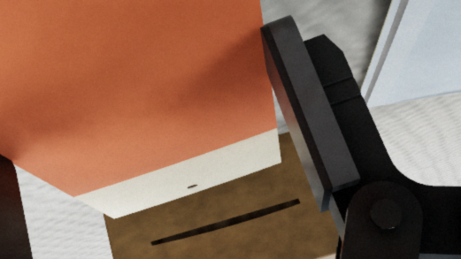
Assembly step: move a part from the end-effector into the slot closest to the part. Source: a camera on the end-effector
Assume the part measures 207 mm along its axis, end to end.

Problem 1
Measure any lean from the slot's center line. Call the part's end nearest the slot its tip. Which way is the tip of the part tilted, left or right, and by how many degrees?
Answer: Right, 7 degrees
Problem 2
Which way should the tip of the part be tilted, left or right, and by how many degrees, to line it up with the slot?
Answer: Left, 7 degrees
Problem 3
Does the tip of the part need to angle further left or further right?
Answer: Further left
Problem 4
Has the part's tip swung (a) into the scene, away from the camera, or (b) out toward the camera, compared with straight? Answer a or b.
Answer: a
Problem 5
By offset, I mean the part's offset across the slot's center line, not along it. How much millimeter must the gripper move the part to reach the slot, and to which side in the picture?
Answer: 9.7 mm to the right
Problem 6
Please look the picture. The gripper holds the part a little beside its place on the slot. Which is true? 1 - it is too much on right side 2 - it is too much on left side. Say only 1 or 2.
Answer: 2
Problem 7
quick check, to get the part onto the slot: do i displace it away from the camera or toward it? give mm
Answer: toward the camera, 3.1 mm
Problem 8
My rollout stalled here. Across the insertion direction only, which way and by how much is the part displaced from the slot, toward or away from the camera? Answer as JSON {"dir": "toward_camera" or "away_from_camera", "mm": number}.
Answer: {"dir": "away_from_camera", "mm": 3.1}
